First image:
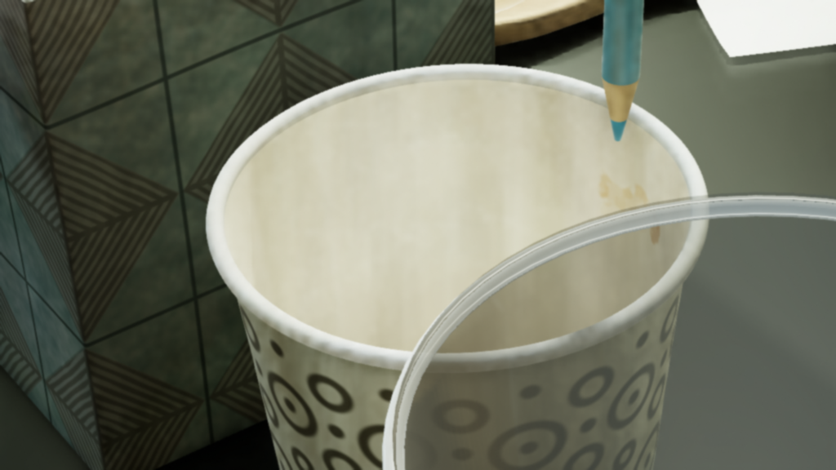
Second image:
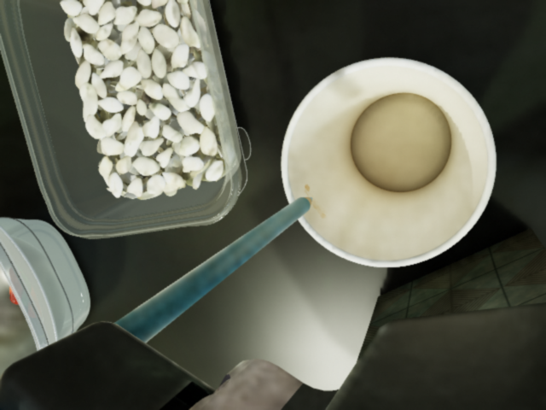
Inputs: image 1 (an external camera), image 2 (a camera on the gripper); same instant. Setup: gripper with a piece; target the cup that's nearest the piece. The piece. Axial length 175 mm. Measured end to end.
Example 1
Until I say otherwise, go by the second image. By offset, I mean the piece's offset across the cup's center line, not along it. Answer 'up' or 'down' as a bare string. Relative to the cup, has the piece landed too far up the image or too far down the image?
down

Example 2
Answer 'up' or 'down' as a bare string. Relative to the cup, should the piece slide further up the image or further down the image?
up

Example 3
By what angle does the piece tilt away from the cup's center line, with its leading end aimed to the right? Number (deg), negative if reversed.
1.5

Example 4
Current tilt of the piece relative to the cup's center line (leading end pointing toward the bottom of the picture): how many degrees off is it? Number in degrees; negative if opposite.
-0.3
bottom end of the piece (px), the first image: (617, 140)
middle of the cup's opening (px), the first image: (456, 199)
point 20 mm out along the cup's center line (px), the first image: (453, 106)
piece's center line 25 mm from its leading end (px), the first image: (623, 24)
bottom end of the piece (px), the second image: (311, 198)
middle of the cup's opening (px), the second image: (381, 167)
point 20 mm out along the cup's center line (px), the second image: (375, 174)
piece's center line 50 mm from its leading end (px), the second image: (273, 226)
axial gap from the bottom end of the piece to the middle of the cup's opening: 1 mm
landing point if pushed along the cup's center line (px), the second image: (311, 198)
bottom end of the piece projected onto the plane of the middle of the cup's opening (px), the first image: (617, 144)
